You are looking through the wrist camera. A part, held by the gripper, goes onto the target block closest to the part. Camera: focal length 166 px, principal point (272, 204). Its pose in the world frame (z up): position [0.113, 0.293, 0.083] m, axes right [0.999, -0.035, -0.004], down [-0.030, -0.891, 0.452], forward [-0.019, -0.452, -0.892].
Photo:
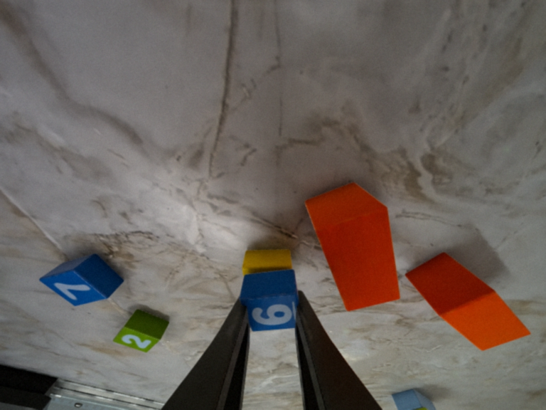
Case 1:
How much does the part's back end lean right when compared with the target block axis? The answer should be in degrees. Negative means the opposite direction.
-1

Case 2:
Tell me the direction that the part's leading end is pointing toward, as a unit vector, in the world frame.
[0.01, -0.02, -1.00]
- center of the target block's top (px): (267, 284)

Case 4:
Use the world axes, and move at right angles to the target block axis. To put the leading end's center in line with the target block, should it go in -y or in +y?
-y

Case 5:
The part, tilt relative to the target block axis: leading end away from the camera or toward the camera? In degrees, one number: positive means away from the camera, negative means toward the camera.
1

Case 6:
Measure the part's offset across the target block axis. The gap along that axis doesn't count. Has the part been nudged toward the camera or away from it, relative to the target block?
Toward it

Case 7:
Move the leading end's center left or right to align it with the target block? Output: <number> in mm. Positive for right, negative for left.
-3.0

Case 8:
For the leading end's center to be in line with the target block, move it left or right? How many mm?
left, 3.0 mm
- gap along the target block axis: 3.4 mm
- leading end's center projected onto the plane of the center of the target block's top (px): (272, 282)

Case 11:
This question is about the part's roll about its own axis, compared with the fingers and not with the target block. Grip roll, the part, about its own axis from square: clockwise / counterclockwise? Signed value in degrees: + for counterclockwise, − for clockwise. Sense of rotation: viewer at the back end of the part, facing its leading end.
9

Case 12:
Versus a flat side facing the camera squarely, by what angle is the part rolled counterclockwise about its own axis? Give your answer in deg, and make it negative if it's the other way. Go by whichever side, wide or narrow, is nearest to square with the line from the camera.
11
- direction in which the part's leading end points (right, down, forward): [0.02, -0.43, 0.90]
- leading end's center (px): (272, 288)

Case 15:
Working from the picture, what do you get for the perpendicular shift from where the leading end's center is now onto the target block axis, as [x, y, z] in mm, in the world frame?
[-3.1, -1.5, 0.0]
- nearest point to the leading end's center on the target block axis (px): (267, 289)

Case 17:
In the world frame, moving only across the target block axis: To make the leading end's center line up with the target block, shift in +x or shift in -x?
-x
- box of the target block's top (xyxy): [241, 267, 292, 300]

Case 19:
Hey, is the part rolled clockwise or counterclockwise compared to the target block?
counterclockwise

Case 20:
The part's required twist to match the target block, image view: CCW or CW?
CW

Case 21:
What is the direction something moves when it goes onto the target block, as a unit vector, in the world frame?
[0.00, 0.00, -1.00]
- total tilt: 2 degrees
